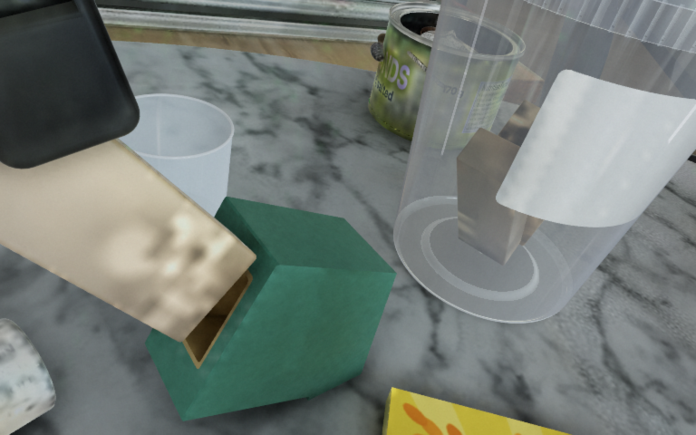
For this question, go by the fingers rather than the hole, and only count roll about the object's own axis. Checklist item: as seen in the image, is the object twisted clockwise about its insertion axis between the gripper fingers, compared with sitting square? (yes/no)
No
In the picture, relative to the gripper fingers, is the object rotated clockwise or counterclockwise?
It's rotated counterclockwise.
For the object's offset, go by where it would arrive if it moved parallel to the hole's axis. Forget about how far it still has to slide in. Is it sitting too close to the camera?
Yes
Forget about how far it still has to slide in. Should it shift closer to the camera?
No
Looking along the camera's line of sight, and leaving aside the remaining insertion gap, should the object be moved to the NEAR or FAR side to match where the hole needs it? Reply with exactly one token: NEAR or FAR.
FAR
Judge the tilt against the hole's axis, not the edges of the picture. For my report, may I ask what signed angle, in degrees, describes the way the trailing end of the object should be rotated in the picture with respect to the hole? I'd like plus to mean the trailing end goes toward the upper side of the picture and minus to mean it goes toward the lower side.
-25.8°
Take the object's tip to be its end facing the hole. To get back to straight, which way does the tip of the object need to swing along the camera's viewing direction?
Toward the camera
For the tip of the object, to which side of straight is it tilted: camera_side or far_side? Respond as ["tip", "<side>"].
["tip", "far_side"]
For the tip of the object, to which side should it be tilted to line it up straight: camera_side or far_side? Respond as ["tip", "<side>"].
["tip", "camera_side"]
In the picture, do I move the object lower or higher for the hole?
Move it lower in the picture.
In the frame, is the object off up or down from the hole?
up
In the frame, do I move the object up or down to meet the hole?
down
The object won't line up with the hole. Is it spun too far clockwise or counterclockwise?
It's spun 11.0° too far counterclockwise.
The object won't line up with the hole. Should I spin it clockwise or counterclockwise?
Spin it 11.0° clockwise.
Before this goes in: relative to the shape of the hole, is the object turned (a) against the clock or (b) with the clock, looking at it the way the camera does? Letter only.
a
